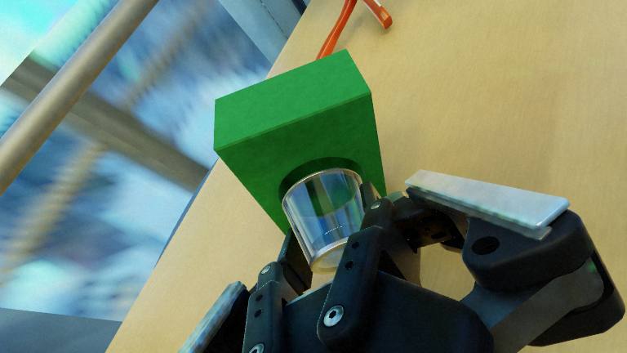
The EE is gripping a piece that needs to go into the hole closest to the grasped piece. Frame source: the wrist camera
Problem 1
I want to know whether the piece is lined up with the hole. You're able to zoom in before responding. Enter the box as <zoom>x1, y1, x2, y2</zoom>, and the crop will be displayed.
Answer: <zoom>210, 110, 400, 300</zoom>
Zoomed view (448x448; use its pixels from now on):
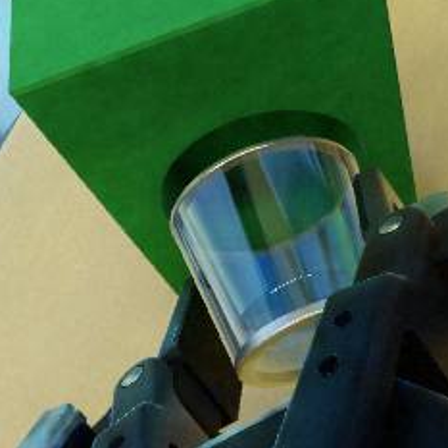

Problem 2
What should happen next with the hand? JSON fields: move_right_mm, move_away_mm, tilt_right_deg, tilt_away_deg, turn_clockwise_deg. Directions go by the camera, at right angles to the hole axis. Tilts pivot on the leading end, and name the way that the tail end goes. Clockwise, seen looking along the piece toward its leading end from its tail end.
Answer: {"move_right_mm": 1.1, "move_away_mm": -0.3, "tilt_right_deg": -5, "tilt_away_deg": -3, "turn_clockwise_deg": 0}

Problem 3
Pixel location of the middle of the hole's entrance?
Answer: [265, 185]

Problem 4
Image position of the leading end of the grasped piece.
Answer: [265, 201]

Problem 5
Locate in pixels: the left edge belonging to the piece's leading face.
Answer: [173, 235]

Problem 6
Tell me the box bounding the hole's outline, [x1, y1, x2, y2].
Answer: [160, 110, 366, 245]

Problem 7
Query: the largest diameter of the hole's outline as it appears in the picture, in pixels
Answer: 212

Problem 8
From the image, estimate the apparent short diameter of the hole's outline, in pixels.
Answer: 127

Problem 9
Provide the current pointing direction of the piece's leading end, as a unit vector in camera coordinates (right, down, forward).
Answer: [-0.29, -0.75, 0.59]

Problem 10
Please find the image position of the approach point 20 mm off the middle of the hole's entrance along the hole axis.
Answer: [283, 250]

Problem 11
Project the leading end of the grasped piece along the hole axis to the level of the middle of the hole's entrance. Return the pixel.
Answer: [261, 187]

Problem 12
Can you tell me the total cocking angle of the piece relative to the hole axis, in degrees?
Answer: 6
